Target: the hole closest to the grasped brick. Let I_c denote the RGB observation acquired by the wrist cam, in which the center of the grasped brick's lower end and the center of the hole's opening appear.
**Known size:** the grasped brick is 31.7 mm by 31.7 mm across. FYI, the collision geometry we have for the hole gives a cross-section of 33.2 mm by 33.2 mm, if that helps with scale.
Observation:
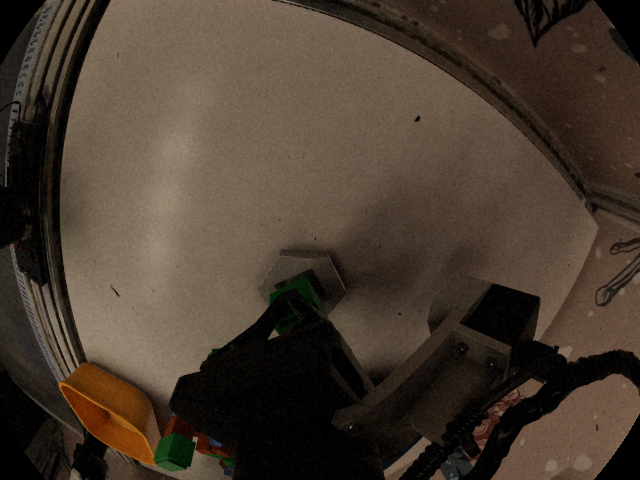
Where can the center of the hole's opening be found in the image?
(302, 292)

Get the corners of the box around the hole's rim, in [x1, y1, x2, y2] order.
[273, 268, 329, 314]

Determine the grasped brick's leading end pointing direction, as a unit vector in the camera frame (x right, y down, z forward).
[-0.19, -0.30, 0.93]

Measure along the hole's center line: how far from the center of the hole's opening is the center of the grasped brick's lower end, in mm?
7 mm

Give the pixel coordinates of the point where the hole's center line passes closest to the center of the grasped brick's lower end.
(302, 297)

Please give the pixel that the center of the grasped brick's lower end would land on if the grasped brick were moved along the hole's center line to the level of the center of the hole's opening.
(297, 295)

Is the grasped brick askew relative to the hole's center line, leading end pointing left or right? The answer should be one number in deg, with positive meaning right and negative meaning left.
-7

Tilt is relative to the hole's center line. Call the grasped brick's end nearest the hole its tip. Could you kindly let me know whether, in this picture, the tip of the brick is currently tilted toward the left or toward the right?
The tip is tilted toward the left.

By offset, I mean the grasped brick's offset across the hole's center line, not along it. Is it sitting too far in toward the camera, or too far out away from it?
Too far out away from it

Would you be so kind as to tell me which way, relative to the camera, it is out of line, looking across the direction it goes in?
Away from the camera

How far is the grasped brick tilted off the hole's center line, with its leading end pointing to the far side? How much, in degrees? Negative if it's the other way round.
3

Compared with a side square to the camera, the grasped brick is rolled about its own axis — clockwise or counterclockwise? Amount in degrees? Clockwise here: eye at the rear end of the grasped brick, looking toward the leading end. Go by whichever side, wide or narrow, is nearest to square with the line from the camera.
counterclockwise, 17°
